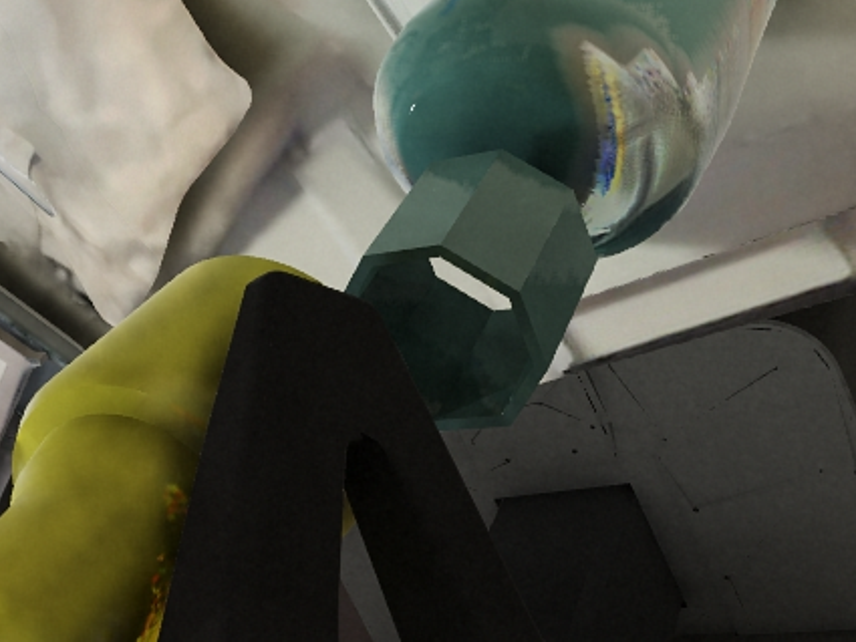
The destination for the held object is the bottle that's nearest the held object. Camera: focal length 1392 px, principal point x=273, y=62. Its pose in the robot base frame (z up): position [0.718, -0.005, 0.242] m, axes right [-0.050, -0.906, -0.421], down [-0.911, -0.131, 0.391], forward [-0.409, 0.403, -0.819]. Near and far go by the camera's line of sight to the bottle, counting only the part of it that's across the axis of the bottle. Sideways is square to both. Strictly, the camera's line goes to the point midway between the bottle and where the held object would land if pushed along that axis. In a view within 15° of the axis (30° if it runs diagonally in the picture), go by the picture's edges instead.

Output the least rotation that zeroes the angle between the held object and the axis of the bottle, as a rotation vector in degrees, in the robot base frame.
[4, -6, 0]
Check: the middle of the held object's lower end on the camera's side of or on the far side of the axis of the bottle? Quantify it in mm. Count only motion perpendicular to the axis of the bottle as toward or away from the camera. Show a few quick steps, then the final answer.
Leading end at x=277, y=381, bottle at x=437, y=341
Gap along the axis ≈ 12.9 mm
Pushed straight on, it lands at x=326, y=312
Its miss has a component of 38.6 px away from the camera
Scale that way ≈ 7.18 px/mm
Offset = 38.6 / 7.18 = 5.4 mm
So: 5.4 mm to the far side
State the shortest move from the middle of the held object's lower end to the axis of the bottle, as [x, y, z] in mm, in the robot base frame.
[-0.5, -12.6, 0.0]
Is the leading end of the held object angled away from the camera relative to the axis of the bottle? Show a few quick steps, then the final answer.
Leading end at x=277, y=381
30 mm back along its center line: x=105, y=555
If it were straight, that would be at x=126, y=589
The difference has a component of 12.8 px towards the camera
At about 7.56 px/mm, that's 12.8 / 7.56 = 1.7 mm
Its tail end leans asin(1.7 / 30) = 3° that way, so its leading end points away from the camera
So: yes
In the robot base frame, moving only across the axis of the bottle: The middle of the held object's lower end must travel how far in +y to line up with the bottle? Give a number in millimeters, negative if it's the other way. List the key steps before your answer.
Move right ≈ 11.4 mm, along [-0.46, -0.89, 0.00]
Move away from the camera ≈ -5.4 mm, along [-0.89, 0.46, 0.00]
y: 11.4 × -0.89 + -5.4 × 0.46 = -12.6 mm
So: -12.6
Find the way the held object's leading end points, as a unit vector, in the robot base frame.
[-0.10, -0.06, -0.99]
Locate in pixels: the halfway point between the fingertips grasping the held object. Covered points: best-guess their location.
x=209, y=339
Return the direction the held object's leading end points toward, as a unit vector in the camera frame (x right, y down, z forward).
[0.48, -0.29, 0.83]
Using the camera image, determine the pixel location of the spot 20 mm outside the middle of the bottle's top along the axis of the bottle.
x=368, y=460
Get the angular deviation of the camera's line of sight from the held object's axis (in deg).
42
